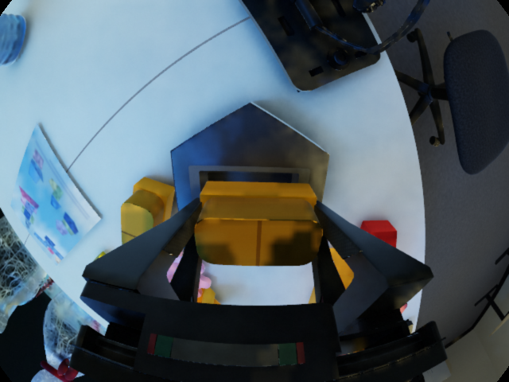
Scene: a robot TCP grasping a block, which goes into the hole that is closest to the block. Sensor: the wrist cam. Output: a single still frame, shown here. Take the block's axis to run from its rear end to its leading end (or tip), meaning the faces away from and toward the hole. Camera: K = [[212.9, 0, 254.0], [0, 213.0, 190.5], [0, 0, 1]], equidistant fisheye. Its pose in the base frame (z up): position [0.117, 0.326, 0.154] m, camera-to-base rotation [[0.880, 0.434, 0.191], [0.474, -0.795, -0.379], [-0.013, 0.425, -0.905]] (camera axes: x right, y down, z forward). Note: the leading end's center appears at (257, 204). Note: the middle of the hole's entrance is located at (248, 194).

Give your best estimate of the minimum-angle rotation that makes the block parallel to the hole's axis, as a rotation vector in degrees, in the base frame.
[1, 0, 0]
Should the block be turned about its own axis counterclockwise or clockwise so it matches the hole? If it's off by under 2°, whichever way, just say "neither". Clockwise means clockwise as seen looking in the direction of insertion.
neither
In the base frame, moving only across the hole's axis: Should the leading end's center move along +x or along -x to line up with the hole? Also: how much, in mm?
-x, 6.7 mm
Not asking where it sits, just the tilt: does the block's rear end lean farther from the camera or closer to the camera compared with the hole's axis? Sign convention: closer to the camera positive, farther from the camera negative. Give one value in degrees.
1
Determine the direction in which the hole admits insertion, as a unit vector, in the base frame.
[0.00, 0.00, -1.00]
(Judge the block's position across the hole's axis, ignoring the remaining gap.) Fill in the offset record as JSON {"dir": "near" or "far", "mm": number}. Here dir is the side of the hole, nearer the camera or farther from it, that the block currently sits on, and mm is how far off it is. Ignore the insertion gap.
{"dir": "far", "mm": 2.9}
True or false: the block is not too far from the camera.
False
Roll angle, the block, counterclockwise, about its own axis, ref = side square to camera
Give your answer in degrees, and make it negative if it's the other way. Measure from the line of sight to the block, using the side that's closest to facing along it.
-3
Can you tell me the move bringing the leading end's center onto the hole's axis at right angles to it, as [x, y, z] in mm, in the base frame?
[-6.7, -0.1, 0.0]
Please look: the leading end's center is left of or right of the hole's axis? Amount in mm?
right, 6.0 mm
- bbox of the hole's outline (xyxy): [198, 170, 299, 216]
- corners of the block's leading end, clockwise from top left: (206, 180), (309, 183), (303, 225), (209, 223)
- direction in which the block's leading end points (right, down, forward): [0.00, -0.42, 0.91]
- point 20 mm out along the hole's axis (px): (247, 210)
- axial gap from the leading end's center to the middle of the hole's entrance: 7.8 mm
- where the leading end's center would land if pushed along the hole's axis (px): (257, 199)
